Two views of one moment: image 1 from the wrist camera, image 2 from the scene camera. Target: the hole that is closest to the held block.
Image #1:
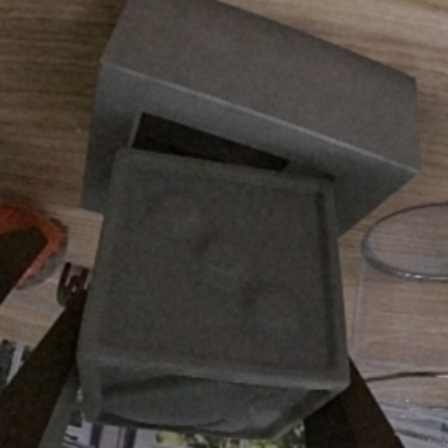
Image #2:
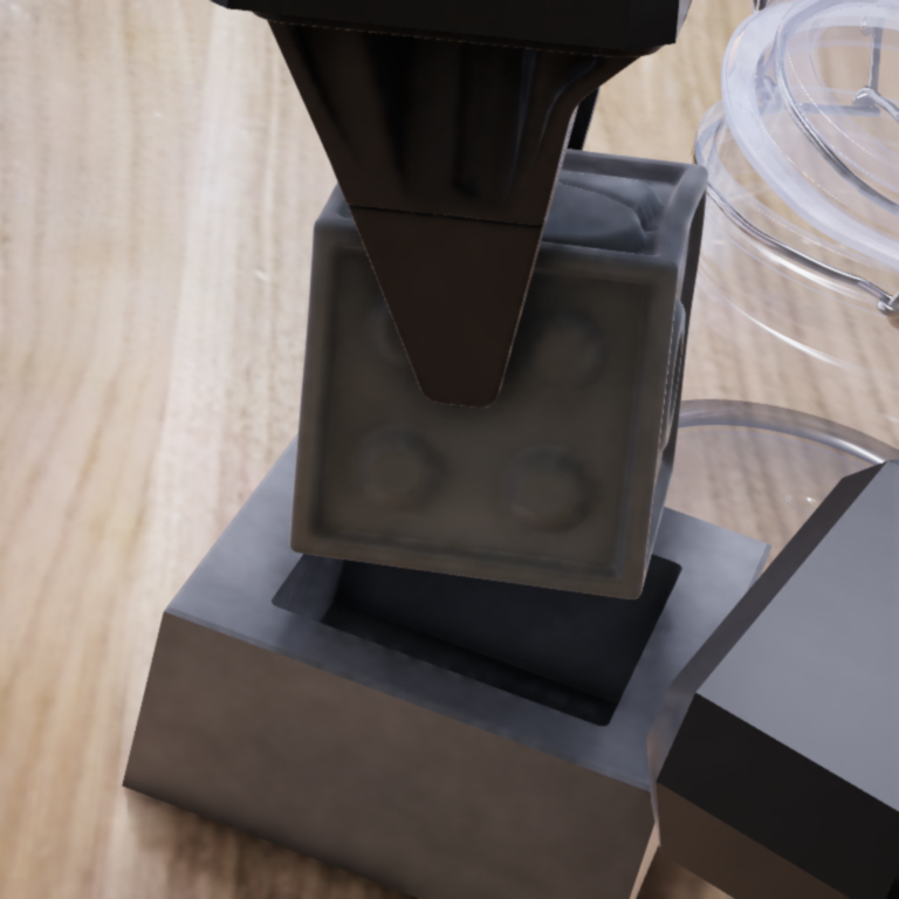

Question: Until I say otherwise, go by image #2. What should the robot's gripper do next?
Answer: Swing the held block's rear end 10° right and 7° toward the camera, pivoting on its leading end. Roll it 6° clockwise, as seen from its rear end. Shift the held block 3 mm right and 1 mm toward the camera. Then push it straight in.
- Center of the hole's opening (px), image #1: (211, 191)
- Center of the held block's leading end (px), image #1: (207, 224)
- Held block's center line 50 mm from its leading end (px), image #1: (198, 394)
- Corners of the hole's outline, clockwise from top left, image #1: (136, 109), (338, 176), (264, 250), (112, 203)
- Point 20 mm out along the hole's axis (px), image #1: (198, 251)
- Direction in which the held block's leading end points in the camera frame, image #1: [0.04, -0.76, 0.65]
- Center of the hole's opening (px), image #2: (484, 583)
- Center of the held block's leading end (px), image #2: (487, 514)
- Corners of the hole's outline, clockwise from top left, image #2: (373, 453), (684, 565), (606, 728), (268, 603)
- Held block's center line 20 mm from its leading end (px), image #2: (498, 397)
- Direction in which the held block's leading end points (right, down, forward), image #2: [-0.09, 0.93, 0.36]
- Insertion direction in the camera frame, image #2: [-0.24, 0.84, 0.48]
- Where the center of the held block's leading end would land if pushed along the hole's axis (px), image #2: (469, 576)
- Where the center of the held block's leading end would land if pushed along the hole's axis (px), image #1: (215, 188)
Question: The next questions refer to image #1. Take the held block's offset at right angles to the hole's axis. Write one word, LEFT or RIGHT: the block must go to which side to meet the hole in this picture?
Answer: LEFT
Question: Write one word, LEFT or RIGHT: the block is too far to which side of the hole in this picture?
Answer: RIGHT
